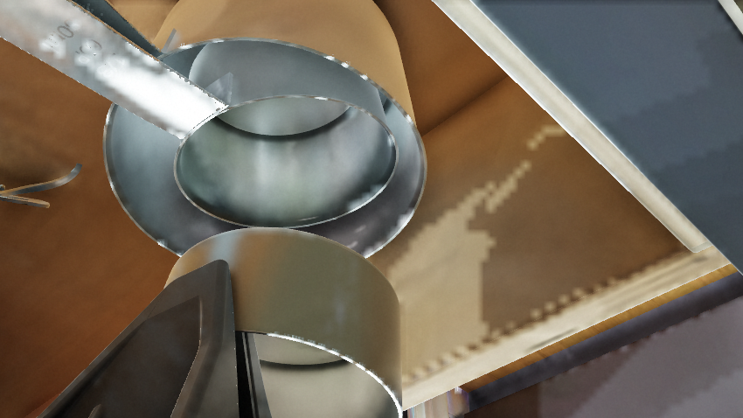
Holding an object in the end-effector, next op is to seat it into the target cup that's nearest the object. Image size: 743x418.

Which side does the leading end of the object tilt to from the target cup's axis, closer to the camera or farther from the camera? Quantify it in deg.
Farther, 2°
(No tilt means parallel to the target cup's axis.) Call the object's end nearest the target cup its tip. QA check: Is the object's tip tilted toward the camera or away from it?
The tip is tilted 2° away from the camera.
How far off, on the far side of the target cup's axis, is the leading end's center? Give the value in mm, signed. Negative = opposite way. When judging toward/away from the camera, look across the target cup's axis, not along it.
1.6
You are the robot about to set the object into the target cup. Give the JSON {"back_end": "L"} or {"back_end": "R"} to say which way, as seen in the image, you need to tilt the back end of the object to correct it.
{"back_end": "R"}
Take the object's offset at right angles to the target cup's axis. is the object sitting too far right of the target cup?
yes
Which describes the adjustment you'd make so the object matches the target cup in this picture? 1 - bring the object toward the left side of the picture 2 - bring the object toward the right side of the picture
1
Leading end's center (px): (282, 301)
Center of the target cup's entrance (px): (266, 174)
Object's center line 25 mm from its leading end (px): (268, 394)
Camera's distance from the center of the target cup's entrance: 20.2 cm
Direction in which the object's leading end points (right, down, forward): [0.10, -0.73, 0.68]
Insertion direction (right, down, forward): [0.02, -0.77, 0.64]
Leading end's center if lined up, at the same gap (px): (257, 296)
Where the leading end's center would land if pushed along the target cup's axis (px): (289, 180)
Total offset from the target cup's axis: 6.2 mm
